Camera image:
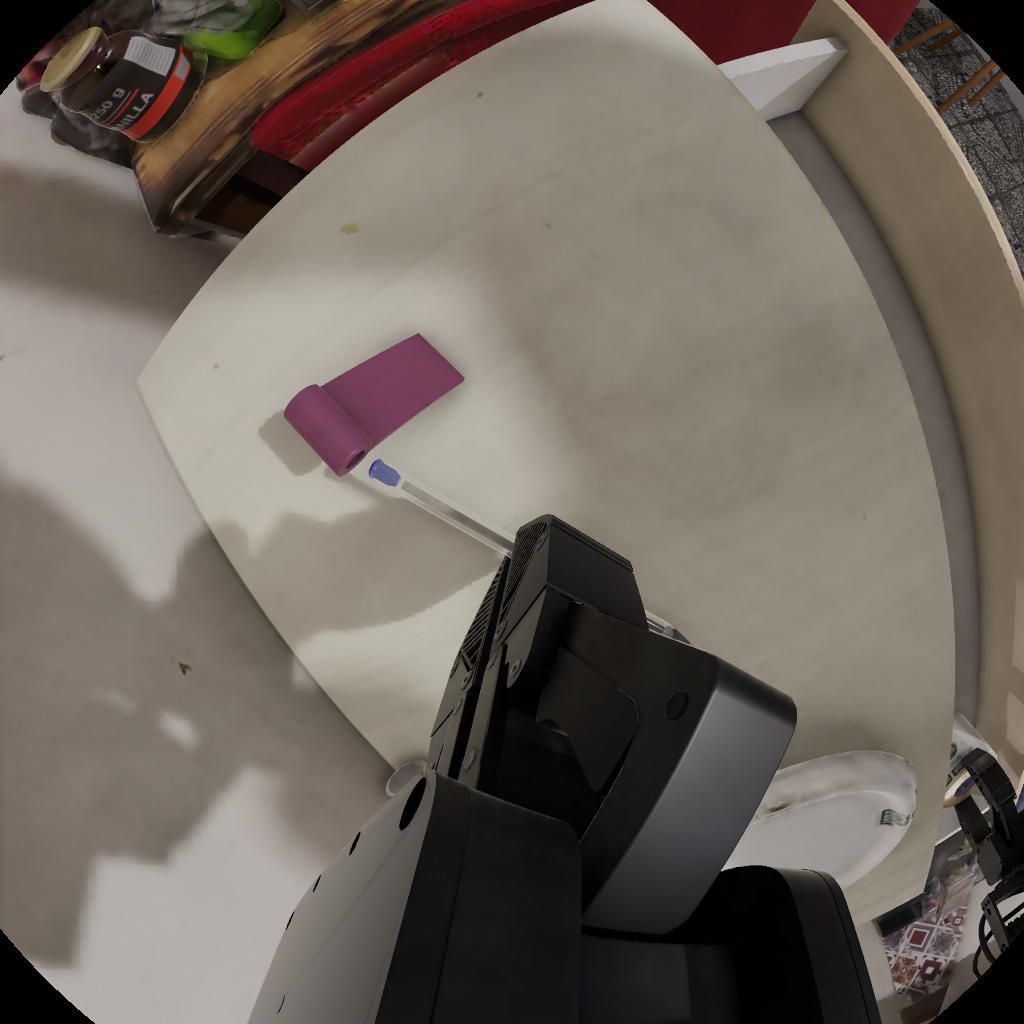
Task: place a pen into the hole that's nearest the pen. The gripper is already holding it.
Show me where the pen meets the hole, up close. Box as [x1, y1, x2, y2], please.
[320, 420, 460, 560]
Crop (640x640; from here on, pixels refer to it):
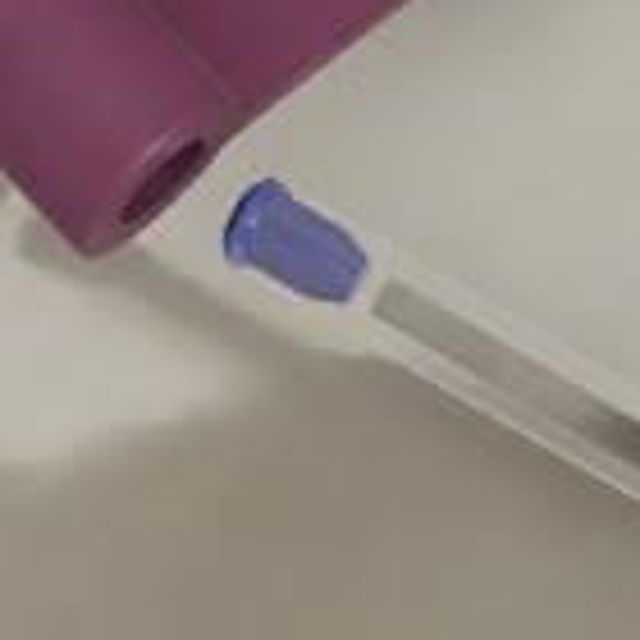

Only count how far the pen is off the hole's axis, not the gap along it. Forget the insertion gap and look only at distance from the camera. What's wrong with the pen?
Too far from the camera.

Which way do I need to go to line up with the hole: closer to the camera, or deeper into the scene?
Closer to the camera.

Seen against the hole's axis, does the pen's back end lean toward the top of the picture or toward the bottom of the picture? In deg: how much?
up, 15 deg

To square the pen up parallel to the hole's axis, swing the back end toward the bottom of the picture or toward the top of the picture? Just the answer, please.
down
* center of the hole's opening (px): [162, 181]
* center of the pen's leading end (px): [239, 213]
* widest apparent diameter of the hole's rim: 117 px
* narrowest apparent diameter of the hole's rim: 26 px
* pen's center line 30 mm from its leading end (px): [569, 405]
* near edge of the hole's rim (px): [152, 172]
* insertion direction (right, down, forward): [-0.70, -0.71, -0.10]
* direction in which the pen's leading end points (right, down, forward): [-0.86, -0.50, -0.10]
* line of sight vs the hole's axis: 77 deg
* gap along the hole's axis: 4.6 mm
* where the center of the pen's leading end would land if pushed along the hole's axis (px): [200, 172]
